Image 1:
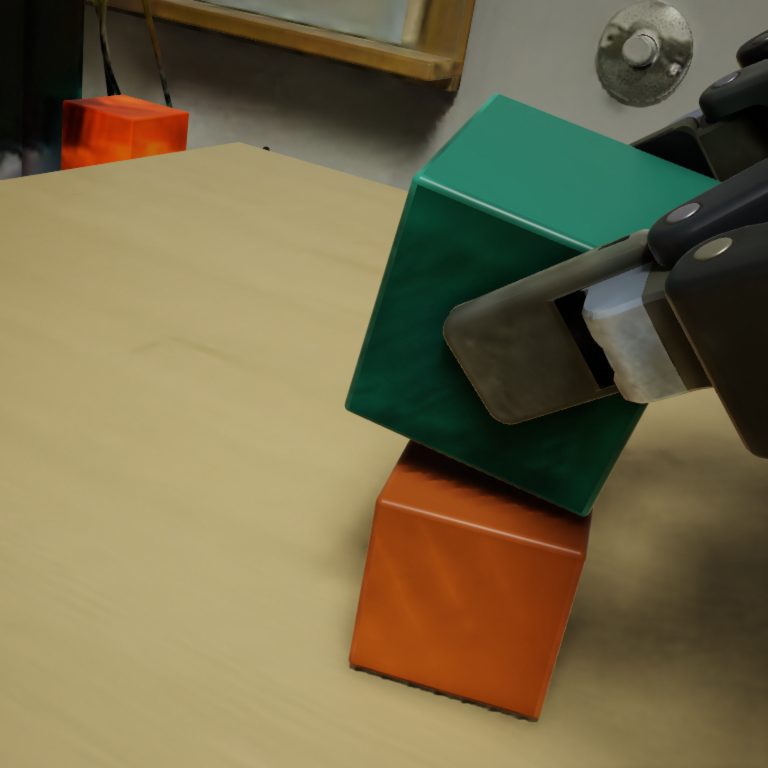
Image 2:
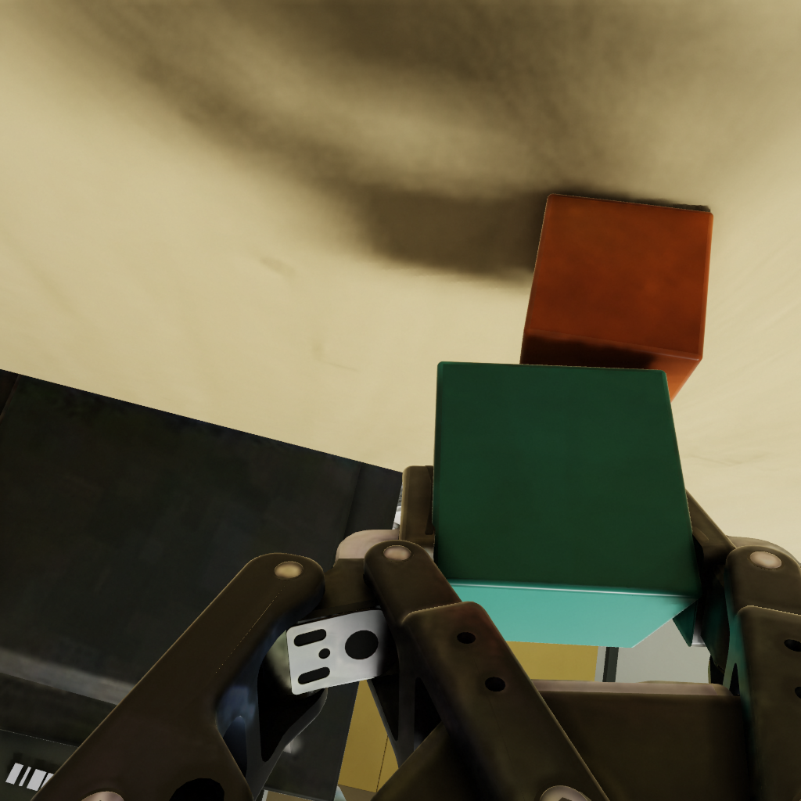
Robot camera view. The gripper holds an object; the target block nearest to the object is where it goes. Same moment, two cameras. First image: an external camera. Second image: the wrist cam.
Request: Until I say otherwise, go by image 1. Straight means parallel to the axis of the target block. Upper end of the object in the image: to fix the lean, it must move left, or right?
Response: left

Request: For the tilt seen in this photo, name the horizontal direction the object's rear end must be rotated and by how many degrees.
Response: Left, 9°

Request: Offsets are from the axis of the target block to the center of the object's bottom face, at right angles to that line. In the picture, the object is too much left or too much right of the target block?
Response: Too much left

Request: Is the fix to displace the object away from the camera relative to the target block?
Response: No

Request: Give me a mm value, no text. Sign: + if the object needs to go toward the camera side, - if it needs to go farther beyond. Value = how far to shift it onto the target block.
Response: 13.6

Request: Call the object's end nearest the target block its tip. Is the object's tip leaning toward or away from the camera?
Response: It's leaning away from the camera.

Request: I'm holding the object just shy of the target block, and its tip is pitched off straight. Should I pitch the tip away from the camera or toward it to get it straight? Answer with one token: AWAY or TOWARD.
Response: TOWARD

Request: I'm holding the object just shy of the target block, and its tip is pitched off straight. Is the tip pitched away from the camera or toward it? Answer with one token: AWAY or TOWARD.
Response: AWAY

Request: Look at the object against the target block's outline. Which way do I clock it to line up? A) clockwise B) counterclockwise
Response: B

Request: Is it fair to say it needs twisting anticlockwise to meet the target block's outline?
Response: Yes
